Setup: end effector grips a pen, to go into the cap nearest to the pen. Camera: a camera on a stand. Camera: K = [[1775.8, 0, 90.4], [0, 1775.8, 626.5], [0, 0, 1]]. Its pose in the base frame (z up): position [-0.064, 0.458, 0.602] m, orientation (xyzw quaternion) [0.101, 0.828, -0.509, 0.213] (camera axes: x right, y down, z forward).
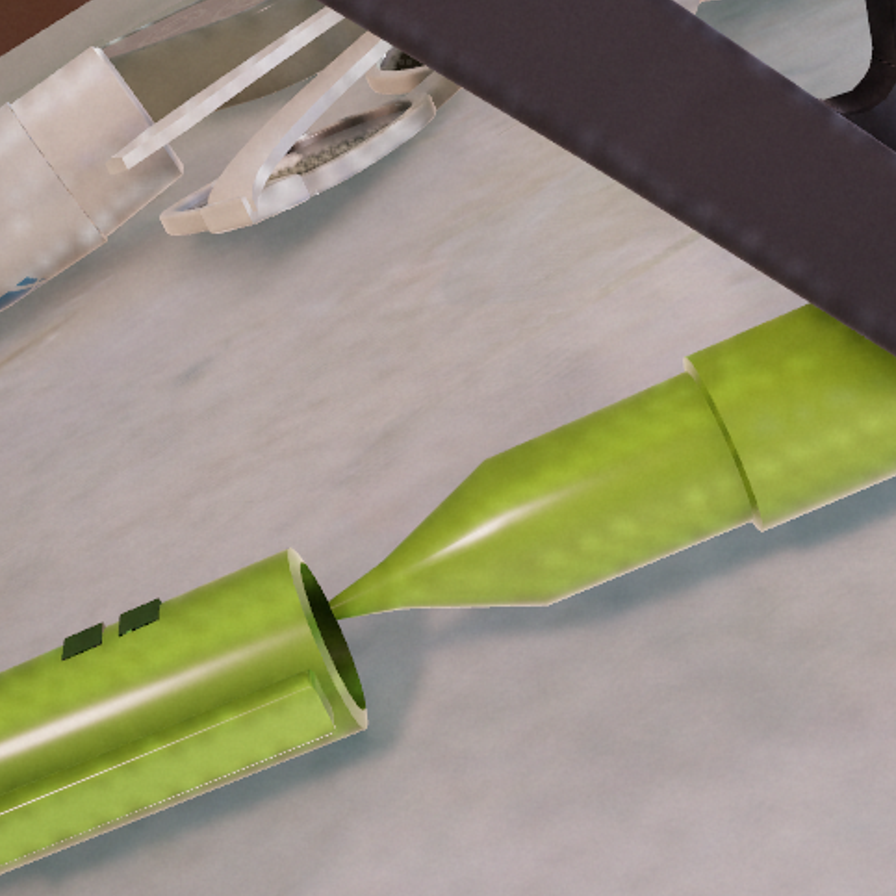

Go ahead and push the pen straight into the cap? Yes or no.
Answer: Yes. It's lined up and straight, so slide it straight in.

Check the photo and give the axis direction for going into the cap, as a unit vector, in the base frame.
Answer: [1.00, 0.00, 0.00]

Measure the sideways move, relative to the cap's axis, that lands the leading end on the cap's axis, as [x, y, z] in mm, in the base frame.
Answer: [0.0, -0.1, -2.1]

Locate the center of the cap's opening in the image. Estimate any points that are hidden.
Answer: [332, 635]

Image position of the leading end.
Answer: [333, 610]

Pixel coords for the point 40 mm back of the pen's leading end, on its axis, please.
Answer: [844, 392]

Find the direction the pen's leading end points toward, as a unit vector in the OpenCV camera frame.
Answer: [-0.89, 0.39, 0.25]

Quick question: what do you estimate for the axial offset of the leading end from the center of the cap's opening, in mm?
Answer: 0.9 mm

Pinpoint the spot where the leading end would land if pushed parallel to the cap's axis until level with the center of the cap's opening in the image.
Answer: [321, 615]

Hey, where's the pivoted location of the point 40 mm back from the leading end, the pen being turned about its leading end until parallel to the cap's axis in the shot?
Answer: [845, 396]

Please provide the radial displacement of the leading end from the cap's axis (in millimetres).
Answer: 2.1 mm
